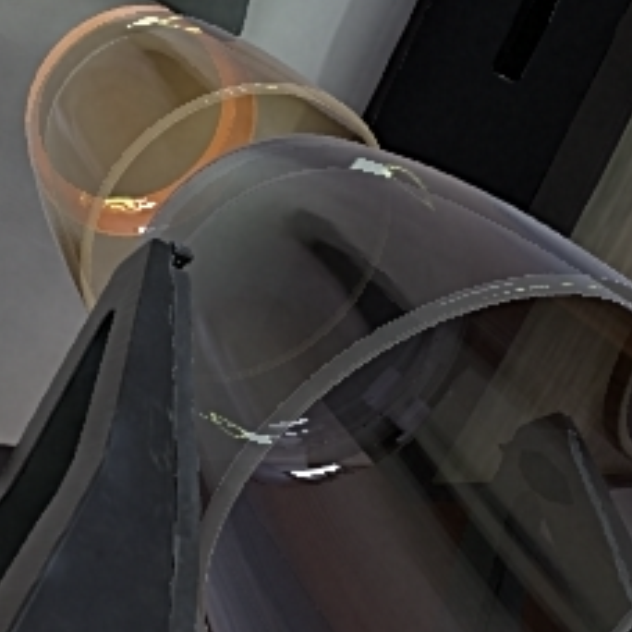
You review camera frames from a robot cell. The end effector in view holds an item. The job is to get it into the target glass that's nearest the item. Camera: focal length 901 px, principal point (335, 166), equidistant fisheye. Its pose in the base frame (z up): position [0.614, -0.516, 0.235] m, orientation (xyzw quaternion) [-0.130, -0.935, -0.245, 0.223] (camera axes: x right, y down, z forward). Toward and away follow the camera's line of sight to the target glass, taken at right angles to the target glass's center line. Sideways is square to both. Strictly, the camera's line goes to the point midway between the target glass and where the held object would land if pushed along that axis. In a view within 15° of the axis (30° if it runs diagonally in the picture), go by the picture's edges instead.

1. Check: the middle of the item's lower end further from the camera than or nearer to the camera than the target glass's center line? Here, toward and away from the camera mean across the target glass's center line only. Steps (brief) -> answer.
Leading end at (289, 293), target glass at (246, 246)
Gap along the axis ≈ 23.2 mm
Pushed straight in, it lands at (239, 236)
Its miss has a component of 12.6 px nearer to the camera
Scale that way ≈ 3.79 px/mm
Offset = 12.6 / 3.79 = 3.3 mm
Answer: nearer
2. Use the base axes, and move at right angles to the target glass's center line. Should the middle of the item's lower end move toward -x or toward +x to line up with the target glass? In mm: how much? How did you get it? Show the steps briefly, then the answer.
Move to the right ≈ -0.3 mm, along [-0.92, -0.38, 0.00]
Move further from the camera ≈ 3.3 mm, along [-0.38, 0.92, 0.00]
x: -0.3 × -0.92 + 3.3 × -0.38 = -1.0 mm
Answer: -x, 1.0 mm
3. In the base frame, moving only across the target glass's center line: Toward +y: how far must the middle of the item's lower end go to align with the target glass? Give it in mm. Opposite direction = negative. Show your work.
Move to the right ≈ -0.3 mm, along [-0.92, -0.38, 0.00]
Move further from the camera ≈ 3.3 mm, along [-0.38, 0.92, 0.00]
y: -0.3 × -0.38 + 3.3 × 0.92 = 3.2 mm
Answer: 3.2
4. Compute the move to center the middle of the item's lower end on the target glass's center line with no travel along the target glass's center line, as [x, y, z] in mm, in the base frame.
[-1.0, 3.2, 0.0]
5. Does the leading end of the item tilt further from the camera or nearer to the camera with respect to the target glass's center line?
further
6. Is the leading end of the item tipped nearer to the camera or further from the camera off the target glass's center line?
further
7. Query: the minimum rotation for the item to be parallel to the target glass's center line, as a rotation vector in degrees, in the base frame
[-11, -7, 0]
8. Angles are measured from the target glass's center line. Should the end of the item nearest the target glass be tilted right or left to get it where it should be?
left
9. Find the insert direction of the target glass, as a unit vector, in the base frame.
[0.00, 0.00, -1.00]
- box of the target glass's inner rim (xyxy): [90, 93, 384, 378]
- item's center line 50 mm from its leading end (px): (393, 432)
